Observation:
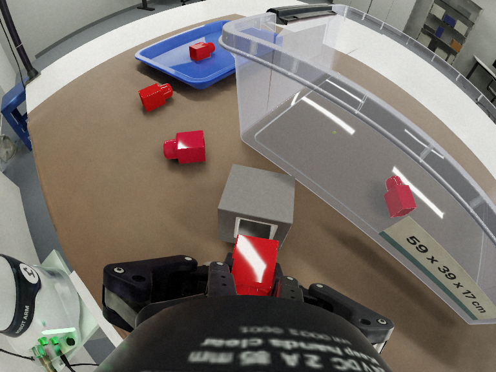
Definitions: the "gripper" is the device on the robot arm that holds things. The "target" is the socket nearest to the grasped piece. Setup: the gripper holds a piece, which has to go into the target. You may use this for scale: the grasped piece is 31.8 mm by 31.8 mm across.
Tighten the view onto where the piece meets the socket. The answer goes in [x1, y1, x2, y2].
[200, 150, 350, 300]
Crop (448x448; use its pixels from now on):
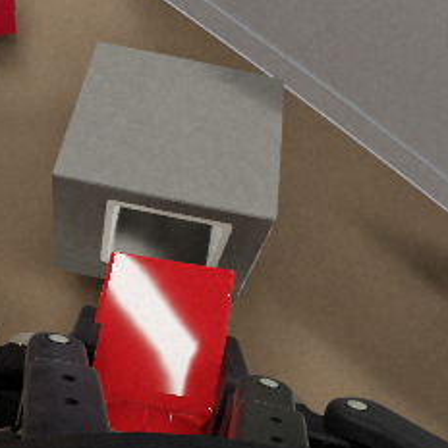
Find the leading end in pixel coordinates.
(170, 284)
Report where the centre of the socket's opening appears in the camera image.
(162, 244)
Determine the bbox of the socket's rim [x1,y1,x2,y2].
[107, 204, 224, 279]
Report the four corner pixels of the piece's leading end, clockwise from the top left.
(110, 250), (235, 269), (222, 313), (115, 296)
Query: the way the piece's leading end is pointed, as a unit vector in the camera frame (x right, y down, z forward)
[0.19, -0.77, 0.61]
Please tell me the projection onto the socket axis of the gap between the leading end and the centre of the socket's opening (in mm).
21.9
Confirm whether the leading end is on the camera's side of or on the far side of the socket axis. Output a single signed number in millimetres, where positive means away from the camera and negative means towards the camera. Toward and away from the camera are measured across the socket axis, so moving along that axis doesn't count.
-15.9
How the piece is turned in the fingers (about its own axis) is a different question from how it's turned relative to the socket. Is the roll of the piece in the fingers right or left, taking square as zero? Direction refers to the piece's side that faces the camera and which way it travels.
Left
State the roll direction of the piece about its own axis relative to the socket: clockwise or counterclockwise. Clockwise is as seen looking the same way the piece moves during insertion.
Counterclockwise
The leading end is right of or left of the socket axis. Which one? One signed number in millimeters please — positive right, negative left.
4.6
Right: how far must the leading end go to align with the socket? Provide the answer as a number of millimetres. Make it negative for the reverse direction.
-4.6
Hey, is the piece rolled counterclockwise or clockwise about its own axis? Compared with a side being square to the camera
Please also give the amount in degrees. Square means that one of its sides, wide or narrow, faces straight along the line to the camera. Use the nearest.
2° counterclockwise
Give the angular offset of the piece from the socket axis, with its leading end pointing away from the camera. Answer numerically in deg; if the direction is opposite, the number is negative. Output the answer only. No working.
-5
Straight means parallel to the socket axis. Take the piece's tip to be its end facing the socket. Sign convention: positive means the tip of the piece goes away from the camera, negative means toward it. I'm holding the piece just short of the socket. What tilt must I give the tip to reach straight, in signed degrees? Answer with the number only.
5
